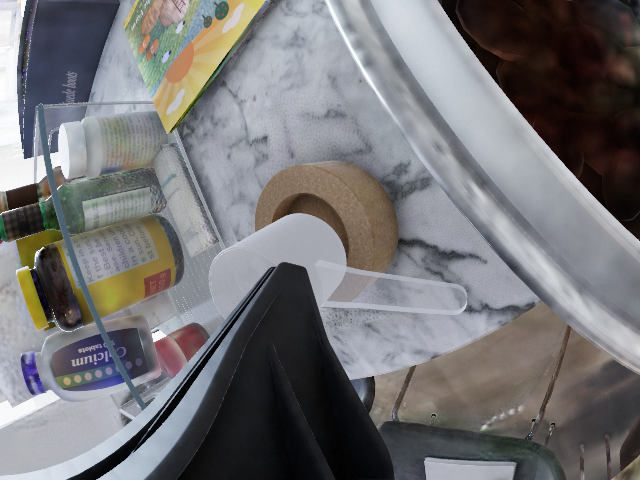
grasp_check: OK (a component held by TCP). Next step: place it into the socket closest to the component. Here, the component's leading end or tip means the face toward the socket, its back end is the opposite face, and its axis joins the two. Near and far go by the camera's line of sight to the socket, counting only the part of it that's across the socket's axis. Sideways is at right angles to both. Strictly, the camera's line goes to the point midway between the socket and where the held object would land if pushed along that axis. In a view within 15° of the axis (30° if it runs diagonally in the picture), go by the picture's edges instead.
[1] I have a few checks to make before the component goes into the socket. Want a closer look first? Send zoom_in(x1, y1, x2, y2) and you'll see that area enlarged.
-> zoom_in(210, 170, 430, 390)
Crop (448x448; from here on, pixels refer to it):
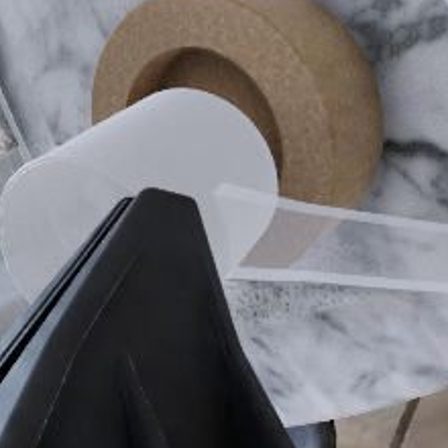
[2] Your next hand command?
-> Tilt the component's back end 7.5° toward the top of the picture and 5.9° away from the viewer, pivoting on its leading end. Shift the component 6.5 mm toward the top of the picture. Then slide it straight in.
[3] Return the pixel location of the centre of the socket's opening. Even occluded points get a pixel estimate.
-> (196, 143)
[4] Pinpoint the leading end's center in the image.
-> (198, 170)
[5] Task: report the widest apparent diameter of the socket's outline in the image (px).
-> 194
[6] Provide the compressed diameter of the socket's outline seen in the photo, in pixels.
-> 149
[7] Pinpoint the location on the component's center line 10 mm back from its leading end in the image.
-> (178, 187)
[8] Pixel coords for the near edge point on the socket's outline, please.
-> (270, 106)
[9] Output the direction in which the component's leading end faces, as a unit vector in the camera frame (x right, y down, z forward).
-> [0.43, -0.35, 0.83]
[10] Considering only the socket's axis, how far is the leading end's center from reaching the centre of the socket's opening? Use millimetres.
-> 5.4 mm
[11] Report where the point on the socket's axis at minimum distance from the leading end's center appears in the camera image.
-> (184, 148)
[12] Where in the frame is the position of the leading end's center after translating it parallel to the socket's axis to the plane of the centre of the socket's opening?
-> (210, 164)
